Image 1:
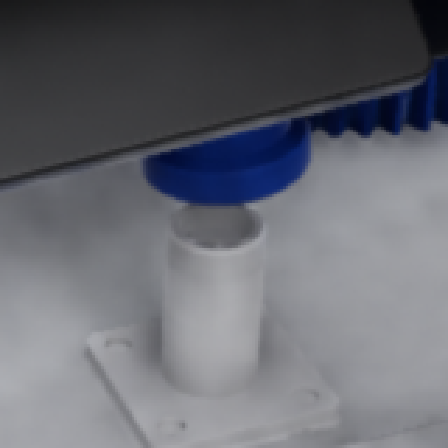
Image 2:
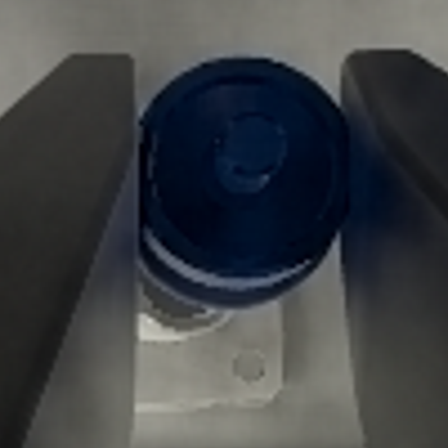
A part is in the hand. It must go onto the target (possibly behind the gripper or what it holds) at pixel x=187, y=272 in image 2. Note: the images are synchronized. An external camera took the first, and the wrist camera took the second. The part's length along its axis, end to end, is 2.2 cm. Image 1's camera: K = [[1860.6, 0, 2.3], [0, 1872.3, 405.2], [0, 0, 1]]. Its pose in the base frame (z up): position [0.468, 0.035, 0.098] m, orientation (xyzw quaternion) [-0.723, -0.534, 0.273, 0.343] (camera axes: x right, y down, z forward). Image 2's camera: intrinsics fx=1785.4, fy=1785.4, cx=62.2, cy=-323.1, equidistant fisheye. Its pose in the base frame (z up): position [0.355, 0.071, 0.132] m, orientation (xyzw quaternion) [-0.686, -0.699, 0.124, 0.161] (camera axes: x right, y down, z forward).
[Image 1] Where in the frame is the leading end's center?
(225, 163)
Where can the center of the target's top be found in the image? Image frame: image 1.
(216, 223)
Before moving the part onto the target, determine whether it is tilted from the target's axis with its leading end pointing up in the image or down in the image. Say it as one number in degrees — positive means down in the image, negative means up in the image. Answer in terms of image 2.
+2
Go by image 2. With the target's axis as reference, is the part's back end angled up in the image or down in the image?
up
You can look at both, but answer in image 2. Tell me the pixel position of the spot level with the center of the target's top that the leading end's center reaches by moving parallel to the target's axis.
(222, 207)
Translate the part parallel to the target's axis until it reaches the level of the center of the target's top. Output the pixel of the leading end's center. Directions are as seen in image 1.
(224, 192)
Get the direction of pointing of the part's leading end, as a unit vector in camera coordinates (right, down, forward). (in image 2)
[0.03, 0.43, 0.90]
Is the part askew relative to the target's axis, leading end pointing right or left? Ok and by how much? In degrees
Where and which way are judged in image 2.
5° right
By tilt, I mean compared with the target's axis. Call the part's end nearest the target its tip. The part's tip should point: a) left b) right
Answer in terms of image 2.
a
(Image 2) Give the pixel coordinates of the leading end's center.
(228, 203)
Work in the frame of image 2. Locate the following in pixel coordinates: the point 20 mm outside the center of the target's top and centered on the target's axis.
(232, 246)
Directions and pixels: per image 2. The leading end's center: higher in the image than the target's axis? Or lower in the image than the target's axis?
higher
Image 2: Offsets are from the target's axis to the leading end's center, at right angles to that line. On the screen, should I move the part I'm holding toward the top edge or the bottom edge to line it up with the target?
bottom
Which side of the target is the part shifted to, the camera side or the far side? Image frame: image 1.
The far side, 4.9 mm.
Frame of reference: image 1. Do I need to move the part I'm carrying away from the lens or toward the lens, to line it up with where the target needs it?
I need to move it toward the lens.
